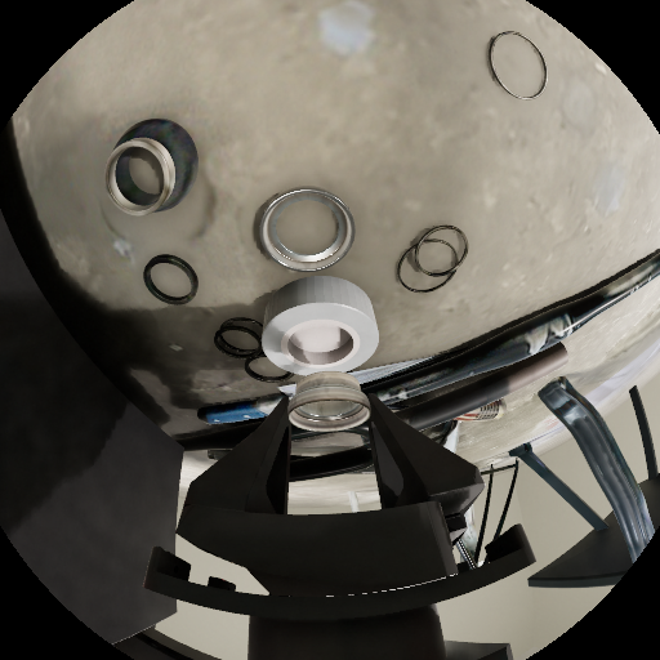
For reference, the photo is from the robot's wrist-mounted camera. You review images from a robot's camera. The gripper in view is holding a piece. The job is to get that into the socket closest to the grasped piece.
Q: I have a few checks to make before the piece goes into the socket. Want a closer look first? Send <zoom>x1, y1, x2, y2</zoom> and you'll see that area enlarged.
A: <zoom>240, 280, 410, 450</zoom>
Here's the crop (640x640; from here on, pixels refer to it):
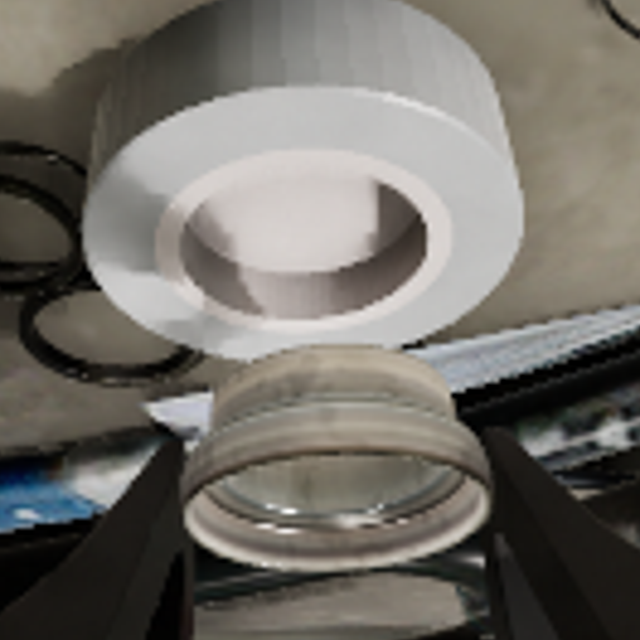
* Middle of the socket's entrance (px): [304, 251]
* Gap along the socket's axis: 31.5 mm
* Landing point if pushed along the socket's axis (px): [319, 231]
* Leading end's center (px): [331, 405]
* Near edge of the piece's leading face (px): [328, 341]
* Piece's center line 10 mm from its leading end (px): [334, 469]
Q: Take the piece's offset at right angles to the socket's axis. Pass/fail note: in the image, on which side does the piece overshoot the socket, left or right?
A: Right
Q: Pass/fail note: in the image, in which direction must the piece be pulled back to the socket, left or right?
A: Left
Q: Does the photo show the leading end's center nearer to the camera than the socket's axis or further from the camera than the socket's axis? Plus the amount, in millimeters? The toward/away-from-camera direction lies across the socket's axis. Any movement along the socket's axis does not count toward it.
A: 5.0 mm nearer
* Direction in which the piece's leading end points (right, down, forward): [-0.05, -0.75, 0.66]
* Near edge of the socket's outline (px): [298, 167]
